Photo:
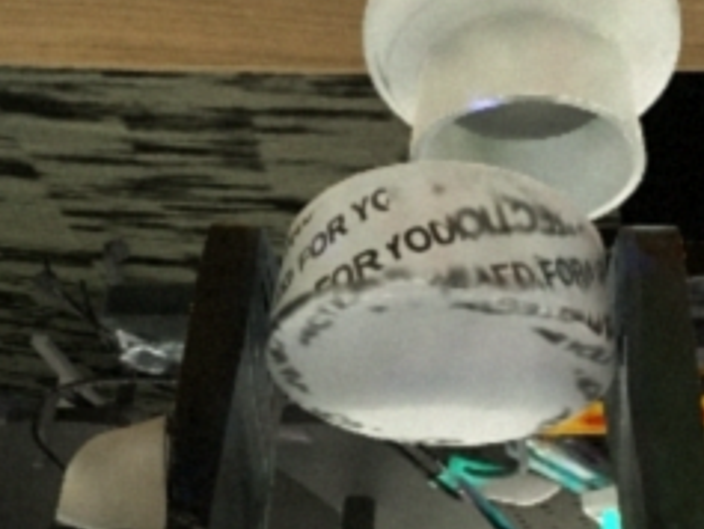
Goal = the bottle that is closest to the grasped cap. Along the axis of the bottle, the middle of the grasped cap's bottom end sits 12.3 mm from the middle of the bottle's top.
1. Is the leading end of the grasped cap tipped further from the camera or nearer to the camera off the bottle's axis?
Further
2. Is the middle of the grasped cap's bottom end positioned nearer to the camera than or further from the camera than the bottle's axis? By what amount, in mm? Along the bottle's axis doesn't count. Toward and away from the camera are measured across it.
Further, 0.5 mm
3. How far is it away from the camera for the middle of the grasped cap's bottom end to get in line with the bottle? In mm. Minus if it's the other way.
-0.5
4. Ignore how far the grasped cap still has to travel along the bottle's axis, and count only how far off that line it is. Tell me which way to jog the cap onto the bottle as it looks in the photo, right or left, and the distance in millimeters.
Right, 10.3 millimeters
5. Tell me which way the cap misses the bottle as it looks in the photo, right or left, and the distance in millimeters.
Left, 10.3 millimeters
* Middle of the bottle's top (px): (527, 171)
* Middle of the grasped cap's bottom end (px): (445, 255)
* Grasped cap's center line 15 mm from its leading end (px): (440, 362)
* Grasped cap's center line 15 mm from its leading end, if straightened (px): (442, 367)
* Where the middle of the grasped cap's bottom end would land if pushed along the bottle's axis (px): (447, 173)
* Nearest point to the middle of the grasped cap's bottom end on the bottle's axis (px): (530, 253)
